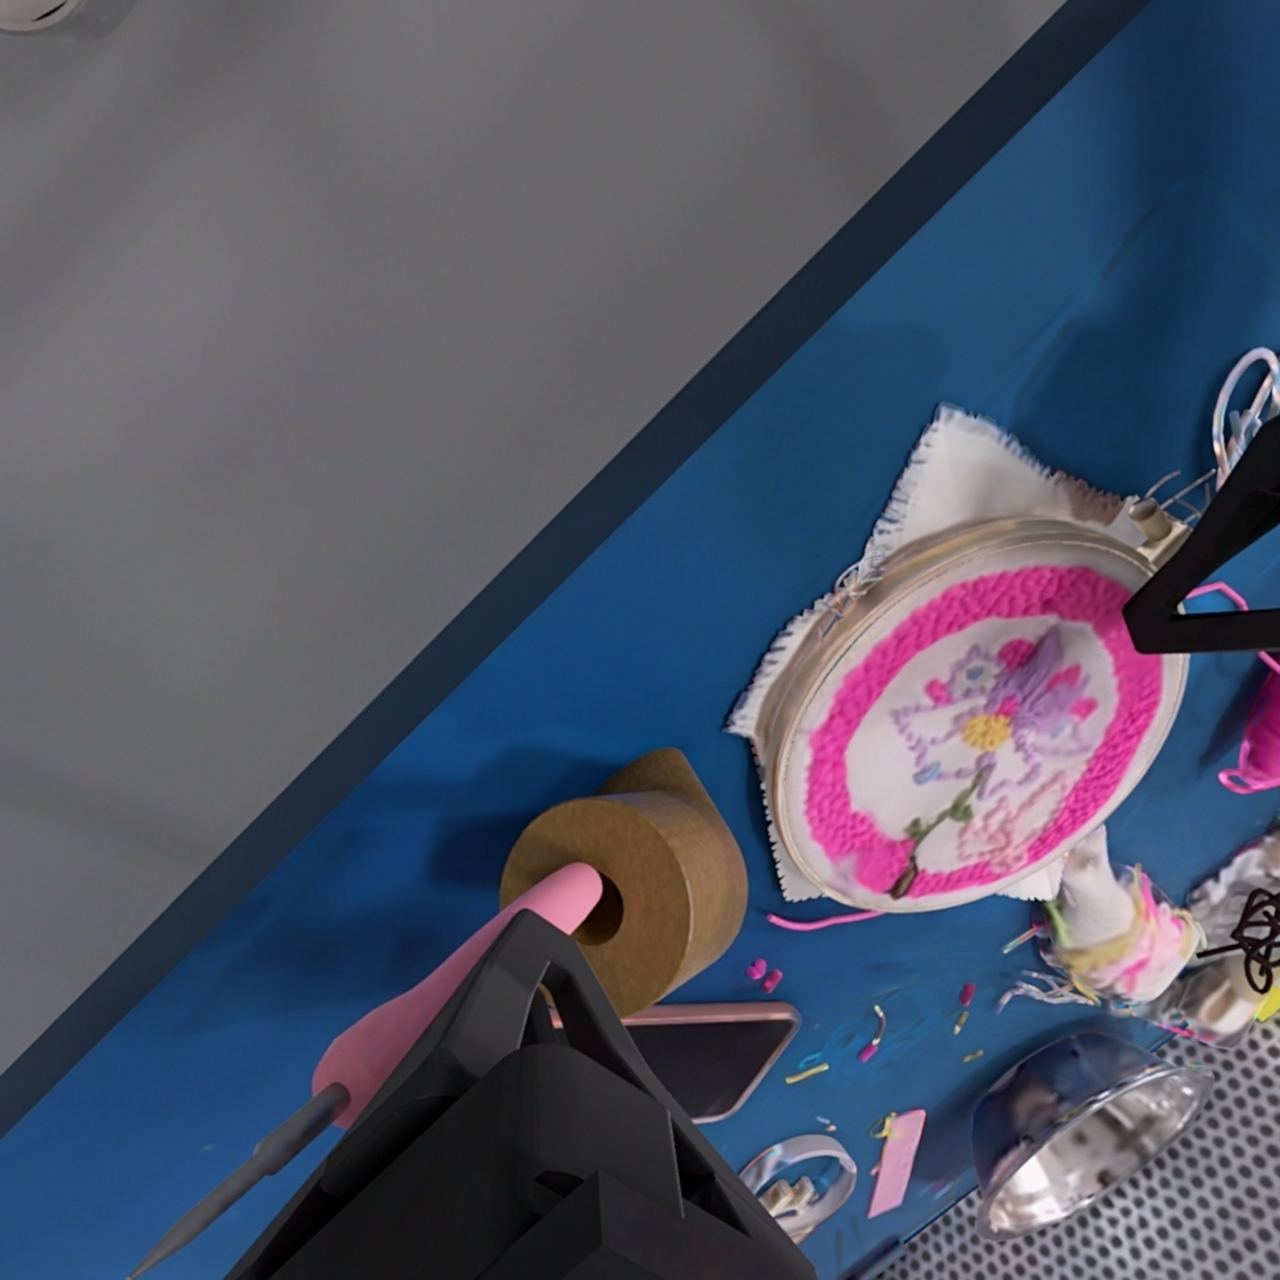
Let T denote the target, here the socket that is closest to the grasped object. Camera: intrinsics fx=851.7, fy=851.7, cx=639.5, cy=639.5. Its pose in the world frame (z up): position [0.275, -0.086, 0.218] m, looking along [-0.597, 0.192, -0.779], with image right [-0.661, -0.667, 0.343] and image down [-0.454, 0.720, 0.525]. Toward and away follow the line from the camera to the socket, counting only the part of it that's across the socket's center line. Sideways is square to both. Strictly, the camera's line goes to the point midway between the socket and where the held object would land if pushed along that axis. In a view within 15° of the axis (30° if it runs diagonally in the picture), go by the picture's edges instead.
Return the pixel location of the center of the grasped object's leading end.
x=581, y=884
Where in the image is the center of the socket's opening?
x=590, y=907
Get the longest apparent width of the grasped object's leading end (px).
48 px
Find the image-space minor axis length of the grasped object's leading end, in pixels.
43 px
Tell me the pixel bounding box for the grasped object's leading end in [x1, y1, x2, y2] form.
[559, 860, 603, 907]
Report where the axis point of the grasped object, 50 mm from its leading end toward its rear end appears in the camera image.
x=495, y=959
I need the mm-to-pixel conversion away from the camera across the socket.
3.5
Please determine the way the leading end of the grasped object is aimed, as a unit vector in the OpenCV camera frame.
[0.27, -0.02, 0.96]
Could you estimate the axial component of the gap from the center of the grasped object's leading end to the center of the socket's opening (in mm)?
3.2 mm
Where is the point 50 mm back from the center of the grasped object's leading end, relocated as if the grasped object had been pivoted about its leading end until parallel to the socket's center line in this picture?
x=465, y=918
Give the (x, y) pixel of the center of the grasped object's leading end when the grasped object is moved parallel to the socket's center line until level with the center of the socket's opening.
x=587, y=882
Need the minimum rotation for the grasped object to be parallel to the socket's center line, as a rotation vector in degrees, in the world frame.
[0, 11, 0]
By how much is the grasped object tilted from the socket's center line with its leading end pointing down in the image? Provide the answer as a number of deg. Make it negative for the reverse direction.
-10
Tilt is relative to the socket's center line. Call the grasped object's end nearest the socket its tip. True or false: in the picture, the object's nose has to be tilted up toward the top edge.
False
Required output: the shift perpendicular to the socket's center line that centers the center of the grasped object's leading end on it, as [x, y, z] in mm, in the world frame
[-2.6, 3.5, 4.4]
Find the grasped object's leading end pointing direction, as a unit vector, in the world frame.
[-0.75, -0.01, -0.67]
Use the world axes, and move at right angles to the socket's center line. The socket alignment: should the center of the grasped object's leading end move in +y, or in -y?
+y
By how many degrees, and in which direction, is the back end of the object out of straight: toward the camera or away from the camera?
4°, toward the camera
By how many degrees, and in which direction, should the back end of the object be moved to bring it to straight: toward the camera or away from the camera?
4°, away from the camera
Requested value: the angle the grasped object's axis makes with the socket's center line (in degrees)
11°
